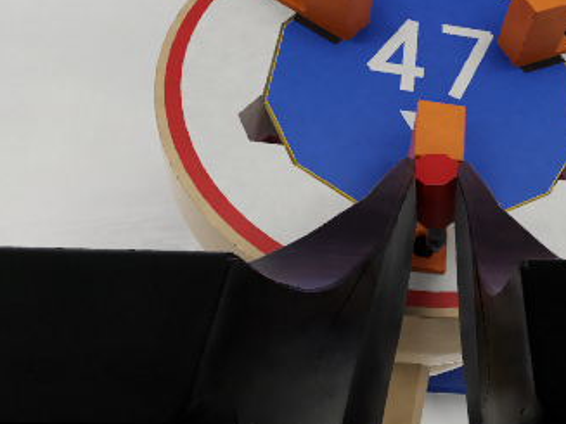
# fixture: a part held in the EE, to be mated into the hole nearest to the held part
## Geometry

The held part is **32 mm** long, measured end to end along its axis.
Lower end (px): (436, 249)
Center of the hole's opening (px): (423, 244)
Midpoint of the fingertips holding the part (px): (435, 155)
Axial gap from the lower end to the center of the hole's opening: 3.3 mm
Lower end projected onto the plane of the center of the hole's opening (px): (434, 253)

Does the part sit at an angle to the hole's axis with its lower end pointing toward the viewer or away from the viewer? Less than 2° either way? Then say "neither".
Toward

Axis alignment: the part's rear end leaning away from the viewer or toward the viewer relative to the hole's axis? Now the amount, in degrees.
Away, 11.4°

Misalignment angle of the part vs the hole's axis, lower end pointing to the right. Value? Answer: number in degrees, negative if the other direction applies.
13.1

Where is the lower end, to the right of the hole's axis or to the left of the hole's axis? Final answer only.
Right

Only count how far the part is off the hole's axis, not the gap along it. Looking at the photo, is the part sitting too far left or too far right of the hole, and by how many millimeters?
Too far right, 4.0 mm

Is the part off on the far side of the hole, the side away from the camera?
No

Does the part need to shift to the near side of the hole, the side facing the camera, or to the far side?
far
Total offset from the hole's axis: 4.4 mm
